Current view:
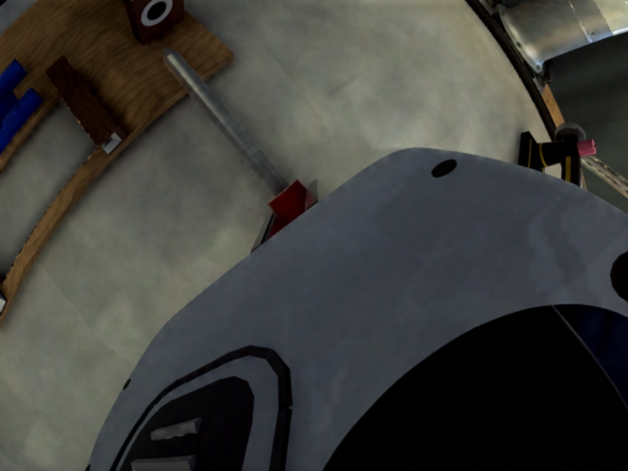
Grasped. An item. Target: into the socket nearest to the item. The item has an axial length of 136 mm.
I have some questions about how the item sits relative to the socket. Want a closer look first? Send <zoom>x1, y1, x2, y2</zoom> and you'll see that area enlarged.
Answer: <zoom>90, 0, 230, 140</zoom>
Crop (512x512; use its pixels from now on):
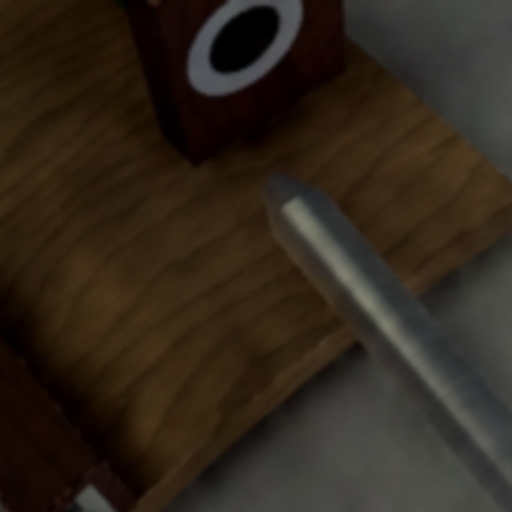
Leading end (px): (271, 181)
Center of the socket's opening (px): (244, 40)
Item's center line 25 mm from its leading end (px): (365, 293)
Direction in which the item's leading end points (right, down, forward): [-0.62, -0.74, -0.26]
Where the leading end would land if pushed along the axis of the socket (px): (164, 79)
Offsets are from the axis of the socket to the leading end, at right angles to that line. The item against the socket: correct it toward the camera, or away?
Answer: away
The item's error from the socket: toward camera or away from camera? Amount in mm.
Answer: Toward camera, 7.6 mm.
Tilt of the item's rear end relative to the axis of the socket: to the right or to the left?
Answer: Left
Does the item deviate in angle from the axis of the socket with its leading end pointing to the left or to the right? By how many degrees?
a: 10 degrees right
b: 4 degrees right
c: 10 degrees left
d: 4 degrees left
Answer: b
